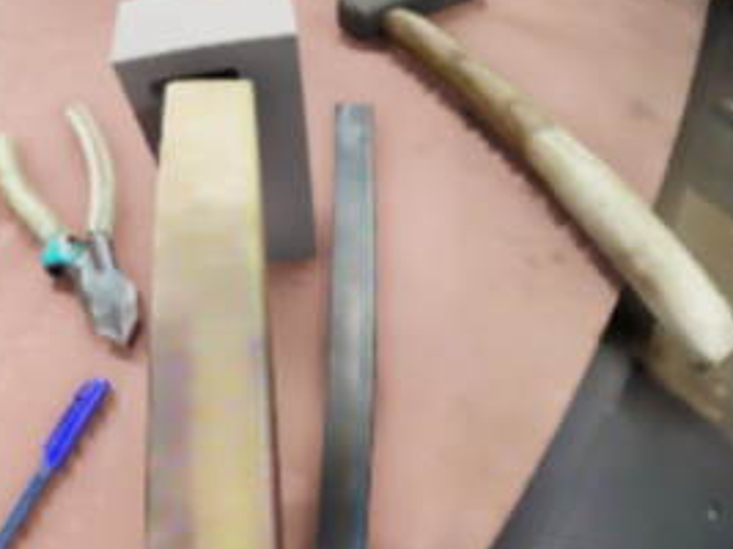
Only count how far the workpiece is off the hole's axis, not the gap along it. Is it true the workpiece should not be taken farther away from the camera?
No
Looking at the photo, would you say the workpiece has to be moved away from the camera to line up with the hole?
Yes
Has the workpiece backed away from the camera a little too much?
No
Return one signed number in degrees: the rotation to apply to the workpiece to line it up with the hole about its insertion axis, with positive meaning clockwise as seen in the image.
-10
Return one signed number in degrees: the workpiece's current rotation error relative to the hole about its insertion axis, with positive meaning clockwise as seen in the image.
10
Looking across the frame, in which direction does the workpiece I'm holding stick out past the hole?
To the right.
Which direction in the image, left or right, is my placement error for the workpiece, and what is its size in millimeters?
Right, 1.8 mm
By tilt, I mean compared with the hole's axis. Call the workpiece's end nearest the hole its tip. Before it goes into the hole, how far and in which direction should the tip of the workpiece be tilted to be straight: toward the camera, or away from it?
6° toward the camera
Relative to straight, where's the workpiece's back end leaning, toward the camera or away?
It's leaning toward the camera.
